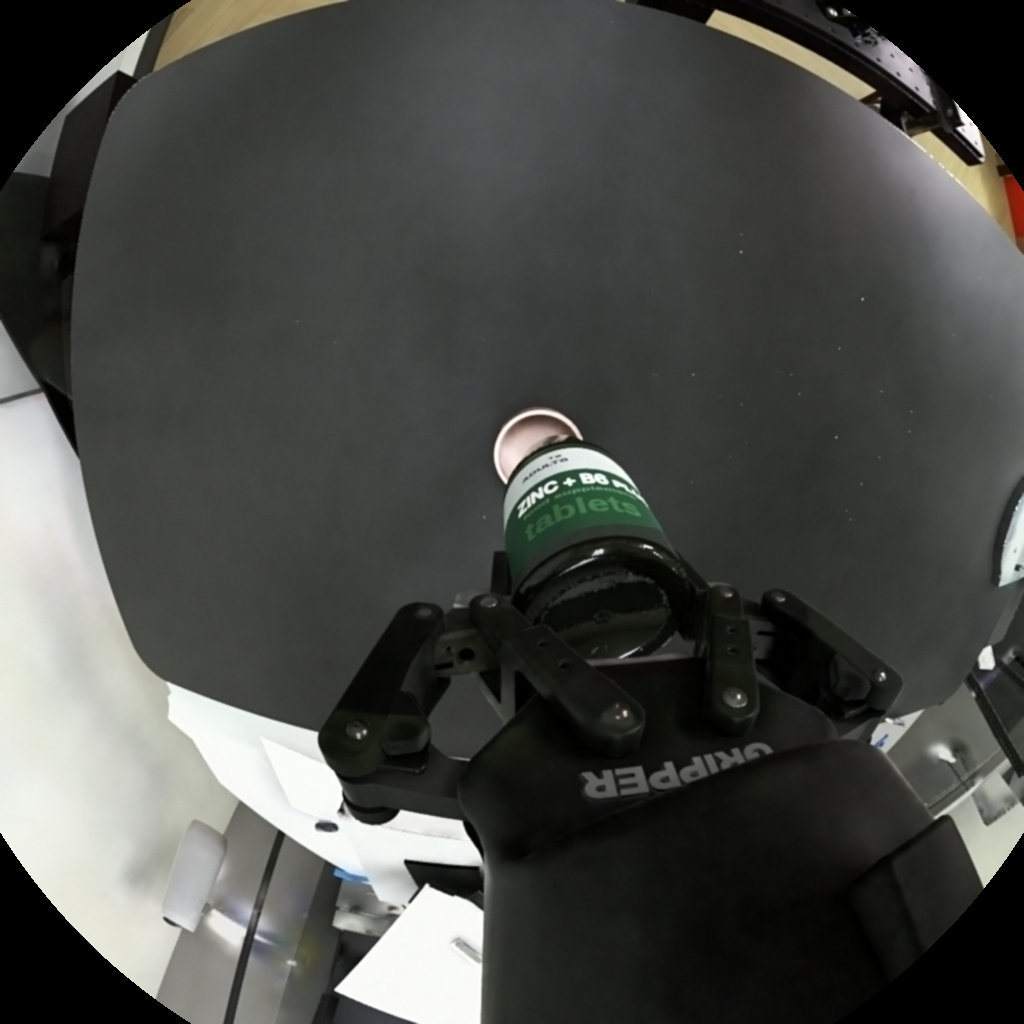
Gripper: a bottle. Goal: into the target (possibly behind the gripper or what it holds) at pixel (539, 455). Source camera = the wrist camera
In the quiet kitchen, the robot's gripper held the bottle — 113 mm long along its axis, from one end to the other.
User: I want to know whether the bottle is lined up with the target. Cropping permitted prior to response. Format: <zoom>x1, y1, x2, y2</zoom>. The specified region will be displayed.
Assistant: <zoom>330, 330, 710, 710</zoom>
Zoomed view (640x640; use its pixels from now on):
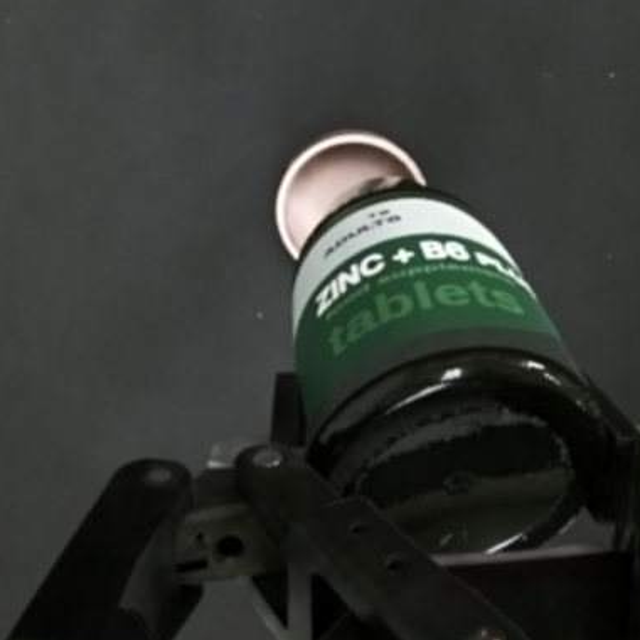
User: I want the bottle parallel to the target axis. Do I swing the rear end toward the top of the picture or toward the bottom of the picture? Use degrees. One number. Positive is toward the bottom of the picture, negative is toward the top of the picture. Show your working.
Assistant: Leading end at [386, 244]
50 mm back along its center line: [412, 325]
If it were straight, that would be at [404, 297]
The difference has a component of 28.8 px toward the bottom of the picture
At about 3.51 px/mm, that's 28.8 / 3.51 = 8.2 mm
Its rear end leans asin(8.2 / 50) = 9° that way, so its leading end points toward the top of the picture
Final answer: -9
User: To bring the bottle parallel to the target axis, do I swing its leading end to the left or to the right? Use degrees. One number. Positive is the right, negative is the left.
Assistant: 3
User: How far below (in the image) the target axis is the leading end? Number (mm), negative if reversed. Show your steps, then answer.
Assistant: Leading end at [386, 244], target at [353, 211]
Gap along the axis ≈ 15.0 mm
Pushed straight in, it lands at [382, 232]
Its miss has a component of 20.9 px toward the bottom of the picture
Scale that way ≈ 2.78 px/mm
Offset = 20.9 / 2.78 = 7.5 mm
Final answer: 7.5
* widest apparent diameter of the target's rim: 140 px
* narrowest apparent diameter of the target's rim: 134 px
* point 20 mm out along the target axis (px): [356, 225]
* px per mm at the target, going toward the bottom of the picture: 2.8
